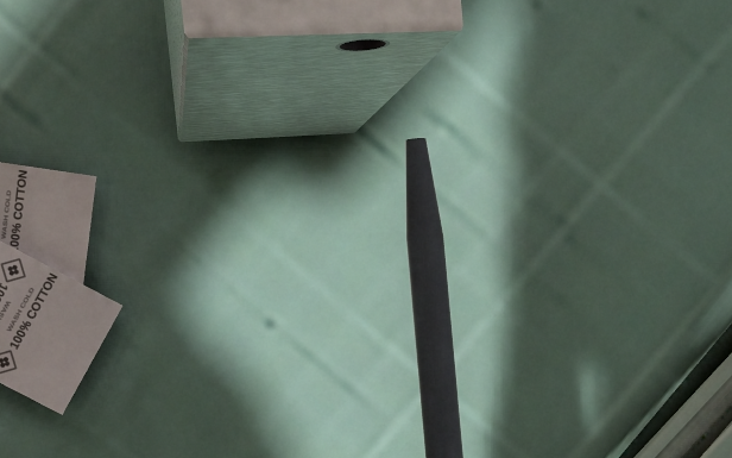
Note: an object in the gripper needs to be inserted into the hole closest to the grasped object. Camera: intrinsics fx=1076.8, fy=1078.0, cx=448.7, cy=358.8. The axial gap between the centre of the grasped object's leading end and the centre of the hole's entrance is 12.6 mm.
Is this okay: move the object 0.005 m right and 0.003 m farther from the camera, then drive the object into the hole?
No. That move goes the wrong way. Shift the object 0.005 m left and 0.003 m farther from the camera. Then guide it straight in.
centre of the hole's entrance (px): (362,45)
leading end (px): (415,139)
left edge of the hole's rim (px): (339,47)
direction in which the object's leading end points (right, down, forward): [-0.09, -0.99, -0.07]
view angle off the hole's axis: 77 deg
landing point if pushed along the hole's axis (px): (406,35)
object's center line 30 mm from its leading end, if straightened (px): (437,382)
